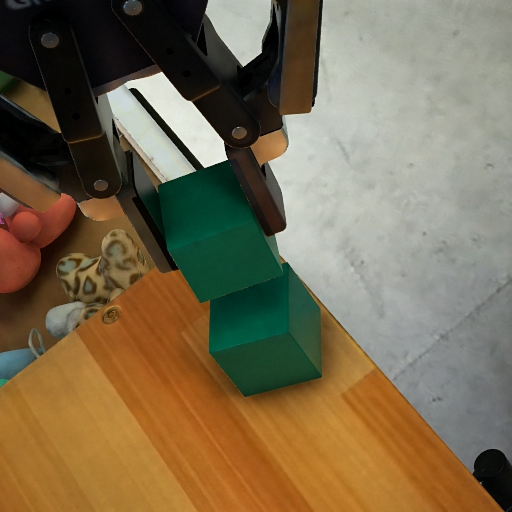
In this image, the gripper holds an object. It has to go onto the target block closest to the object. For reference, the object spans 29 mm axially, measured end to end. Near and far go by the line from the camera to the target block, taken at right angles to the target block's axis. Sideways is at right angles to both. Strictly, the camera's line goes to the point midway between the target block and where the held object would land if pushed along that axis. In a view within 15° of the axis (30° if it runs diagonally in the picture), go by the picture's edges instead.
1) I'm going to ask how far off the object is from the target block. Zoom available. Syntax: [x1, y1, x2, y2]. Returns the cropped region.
[120, 180, 400, 460]
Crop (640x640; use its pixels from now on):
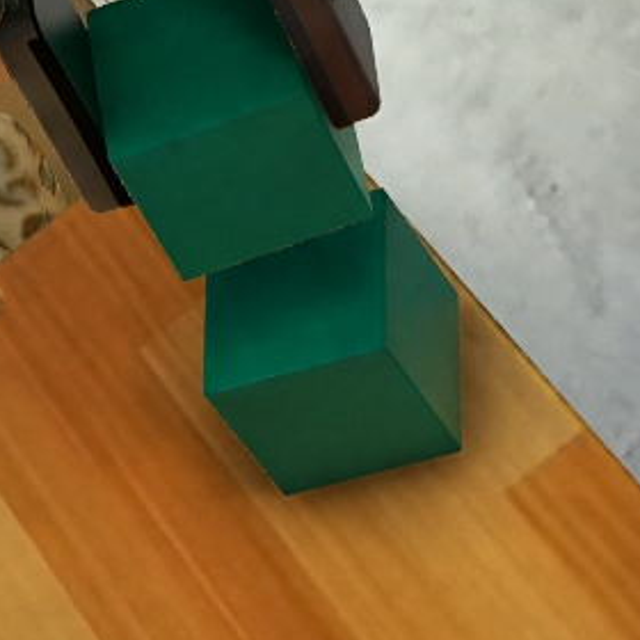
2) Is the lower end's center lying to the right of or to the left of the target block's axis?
right
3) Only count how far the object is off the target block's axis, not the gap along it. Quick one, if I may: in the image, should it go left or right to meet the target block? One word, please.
left
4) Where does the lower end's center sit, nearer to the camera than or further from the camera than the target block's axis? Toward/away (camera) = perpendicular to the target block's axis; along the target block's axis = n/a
further
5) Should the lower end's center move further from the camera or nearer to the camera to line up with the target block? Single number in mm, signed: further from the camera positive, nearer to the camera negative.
-2.2
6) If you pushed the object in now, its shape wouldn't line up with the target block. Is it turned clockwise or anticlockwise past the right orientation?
It's turned anticlockwise past it.
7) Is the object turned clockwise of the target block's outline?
No.
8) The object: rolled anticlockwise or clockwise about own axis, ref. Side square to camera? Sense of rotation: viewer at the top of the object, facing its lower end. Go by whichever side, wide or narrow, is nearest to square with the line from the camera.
clockwise
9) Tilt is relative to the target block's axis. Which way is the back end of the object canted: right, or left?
It's canted right.
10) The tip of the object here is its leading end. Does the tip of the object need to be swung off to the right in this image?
Yes.
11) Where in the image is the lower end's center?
(264, 175)
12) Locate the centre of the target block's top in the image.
(292, 289)
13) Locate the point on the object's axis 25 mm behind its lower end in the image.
(203, 67)
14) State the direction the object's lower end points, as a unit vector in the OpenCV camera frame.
[0.33, 0.60, 0.73]
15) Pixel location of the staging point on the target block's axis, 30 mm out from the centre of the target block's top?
(203, 171)
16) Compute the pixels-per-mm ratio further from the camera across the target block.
5.0
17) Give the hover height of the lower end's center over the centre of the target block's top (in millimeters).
20.0 mm
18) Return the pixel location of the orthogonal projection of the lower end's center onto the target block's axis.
(234, 211)
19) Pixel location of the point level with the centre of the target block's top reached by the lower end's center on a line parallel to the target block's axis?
(322, 254)
